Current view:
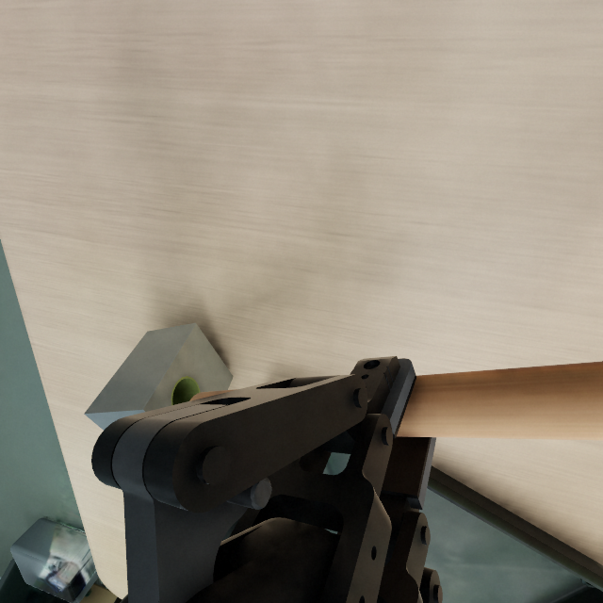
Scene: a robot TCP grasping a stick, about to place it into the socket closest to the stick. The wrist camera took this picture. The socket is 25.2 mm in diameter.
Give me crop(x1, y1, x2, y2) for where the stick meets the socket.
crop(120, 340, 250, 470)
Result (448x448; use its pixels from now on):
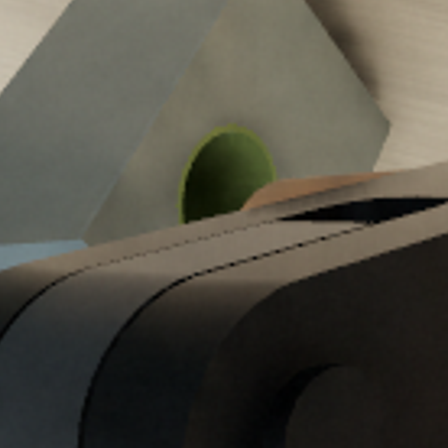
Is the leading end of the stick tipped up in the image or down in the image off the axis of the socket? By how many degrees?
up, 1°
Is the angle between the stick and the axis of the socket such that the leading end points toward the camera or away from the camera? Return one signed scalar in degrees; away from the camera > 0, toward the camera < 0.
12
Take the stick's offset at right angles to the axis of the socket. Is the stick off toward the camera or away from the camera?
toward the camera
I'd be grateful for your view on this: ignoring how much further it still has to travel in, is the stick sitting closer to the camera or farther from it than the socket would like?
closer
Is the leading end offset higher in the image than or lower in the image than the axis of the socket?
lower
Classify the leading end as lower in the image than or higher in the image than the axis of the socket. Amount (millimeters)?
lower, 9 mm
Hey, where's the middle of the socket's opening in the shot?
(231,200)
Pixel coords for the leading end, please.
(280,247)
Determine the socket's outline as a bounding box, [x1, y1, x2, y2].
[182, 131, 274, 271]
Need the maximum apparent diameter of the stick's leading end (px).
141 px
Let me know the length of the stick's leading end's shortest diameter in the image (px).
105 px
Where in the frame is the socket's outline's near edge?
(182,202)
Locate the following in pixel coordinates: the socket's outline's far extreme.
(274,198)
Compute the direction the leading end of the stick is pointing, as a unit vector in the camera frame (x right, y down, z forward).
[-0.83, 0.20, 0.52]
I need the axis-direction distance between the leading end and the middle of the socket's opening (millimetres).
16 mm
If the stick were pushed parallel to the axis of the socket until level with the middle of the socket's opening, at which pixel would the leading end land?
(205,252)
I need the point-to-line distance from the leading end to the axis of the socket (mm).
11 mm
